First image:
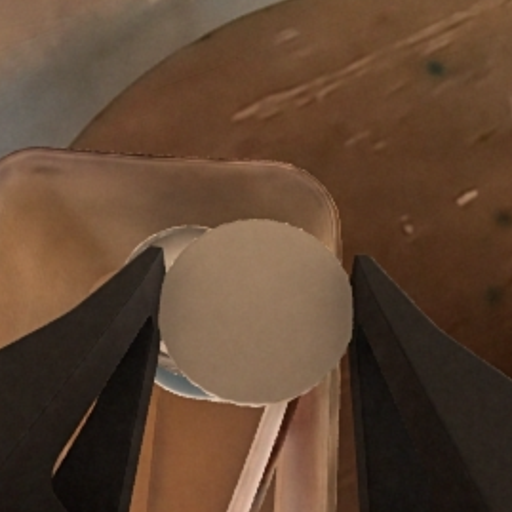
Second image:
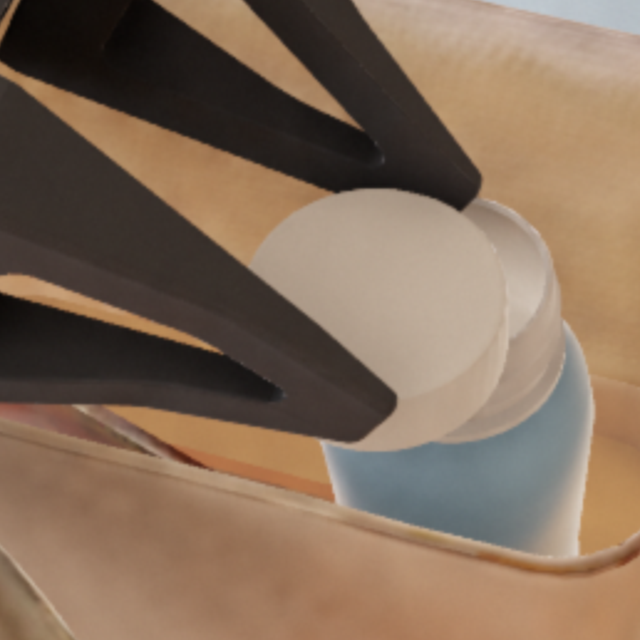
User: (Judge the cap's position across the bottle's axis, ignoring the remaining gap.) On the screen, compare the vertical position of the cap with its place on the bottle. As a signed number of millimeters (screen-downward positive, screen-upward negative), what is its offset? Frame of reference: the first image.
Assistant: +7.0 mm
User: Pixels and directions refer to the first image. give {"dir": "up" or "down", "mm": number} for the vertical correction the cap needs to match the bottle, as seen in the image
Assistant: {"dir": "up", "mm": 7.0}
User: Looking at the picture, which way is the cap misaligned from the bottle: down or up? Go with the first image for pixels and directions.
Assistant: Down
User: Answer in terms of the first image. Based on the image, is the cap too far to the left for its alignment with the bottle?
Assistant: No
